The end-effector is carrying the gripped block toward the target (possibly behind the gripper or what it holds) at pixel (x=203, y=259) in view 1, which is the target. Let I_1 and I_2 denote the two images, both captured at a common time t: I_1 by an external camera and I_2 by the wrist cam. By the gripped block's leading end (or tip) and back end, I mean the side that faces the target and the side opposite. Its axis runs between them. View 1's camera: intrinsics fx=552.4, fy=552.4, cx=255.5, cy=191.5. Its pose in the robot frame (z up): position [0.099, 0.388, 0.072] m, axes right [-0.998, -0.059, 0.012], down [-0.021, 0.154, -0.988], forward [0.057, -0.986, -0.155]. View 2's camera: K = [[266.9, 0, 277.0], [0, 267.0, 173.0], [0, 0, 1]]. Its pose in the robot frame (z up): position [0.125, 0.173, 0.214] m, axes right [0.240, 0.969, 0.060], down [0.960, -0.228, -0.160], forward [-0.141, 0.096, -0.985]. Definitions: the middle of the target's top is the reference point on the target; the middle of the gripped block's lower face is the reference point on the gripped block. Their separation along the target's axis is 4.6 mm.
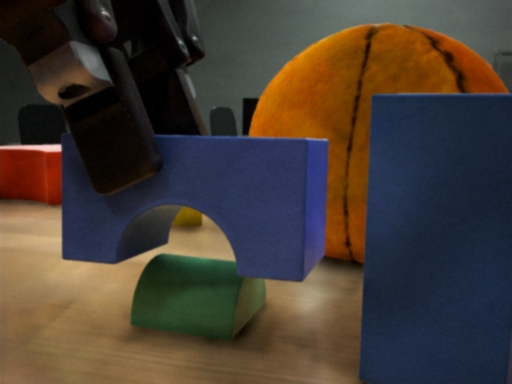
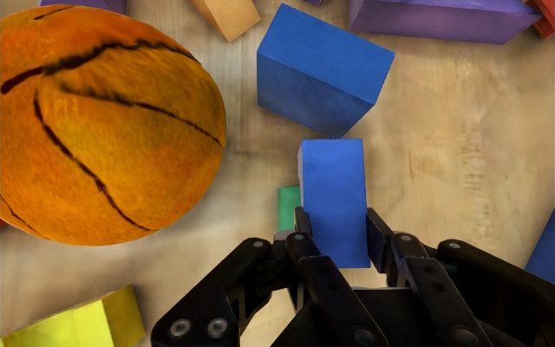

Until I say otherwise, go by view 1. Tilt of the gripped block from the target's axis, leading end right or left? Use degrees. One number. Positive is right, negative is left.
-1
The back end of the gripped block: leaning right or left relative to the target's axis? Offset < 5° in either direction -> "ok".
ok
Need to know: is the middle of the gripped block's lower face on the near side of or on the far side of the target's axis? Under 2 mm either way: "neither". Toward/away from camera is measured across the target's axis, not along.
Near side
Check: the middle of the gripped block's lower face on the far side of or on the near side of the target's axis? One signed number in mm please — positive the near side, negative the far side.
14.8
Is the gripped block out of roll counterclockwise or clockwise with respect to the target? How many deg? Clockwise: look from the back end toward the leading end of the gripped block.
Counterclockwise, 1°
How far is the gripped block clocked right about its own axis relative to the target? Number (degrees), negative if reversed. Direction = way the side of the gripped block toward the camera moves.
1
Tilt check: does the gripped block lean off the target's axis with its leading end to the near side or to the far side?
Near side
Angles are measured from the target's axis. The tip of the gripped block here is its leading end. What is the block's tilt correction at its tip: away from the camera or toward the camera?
The tip needs 4° away from the camera.
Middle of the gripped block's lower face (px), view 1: [198, 258]
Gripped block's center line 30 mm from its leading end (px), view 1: [199, 163]
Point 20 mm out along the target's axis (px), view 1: [202, 202]
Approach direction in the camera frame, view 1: [-0.01, 0.99, 0.15]
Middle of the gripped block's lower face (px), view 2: [324, 203]
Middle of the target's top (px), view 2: [303, 210]
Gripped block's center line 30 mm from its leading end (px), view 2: [332, 202]
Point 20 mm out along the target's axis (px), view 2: [308, 209]
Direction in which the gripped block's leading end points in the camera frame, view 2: [0.00, 0.15, 0.99]
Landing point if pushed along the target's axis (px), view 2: [322, 204]
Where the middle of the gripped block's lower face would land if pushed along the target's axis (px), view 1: [198, 272]
